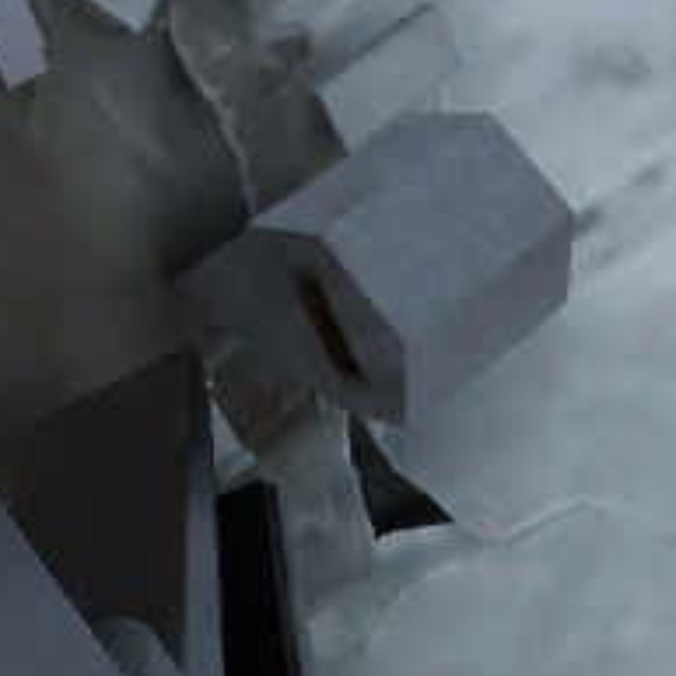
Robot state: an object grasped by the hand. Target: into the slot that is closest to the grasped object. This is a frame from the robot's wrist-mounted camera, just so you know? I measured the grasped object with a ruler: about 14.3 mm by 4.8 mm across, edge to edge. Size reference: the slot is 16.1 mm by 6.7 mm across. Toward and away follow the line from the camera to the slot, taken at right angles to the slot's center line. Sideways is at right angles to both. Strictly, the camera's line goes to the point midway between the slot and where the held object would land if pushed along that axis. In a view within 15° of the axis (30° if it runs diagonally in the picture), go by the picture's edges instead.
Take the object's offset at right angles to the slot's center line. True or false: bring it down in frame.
False

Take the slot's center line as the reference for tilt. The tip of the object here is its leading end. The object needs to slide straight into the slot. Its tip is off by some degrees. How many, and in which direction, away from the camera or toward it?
4 degrees, toward the camera.

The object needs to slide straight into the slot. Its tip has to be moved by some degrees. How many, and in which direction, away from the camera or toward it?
4 degrees, away from the camera.

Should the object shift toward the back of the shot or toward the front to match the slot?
Toward the front

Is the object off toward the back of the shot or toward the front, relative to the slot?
Toward the back
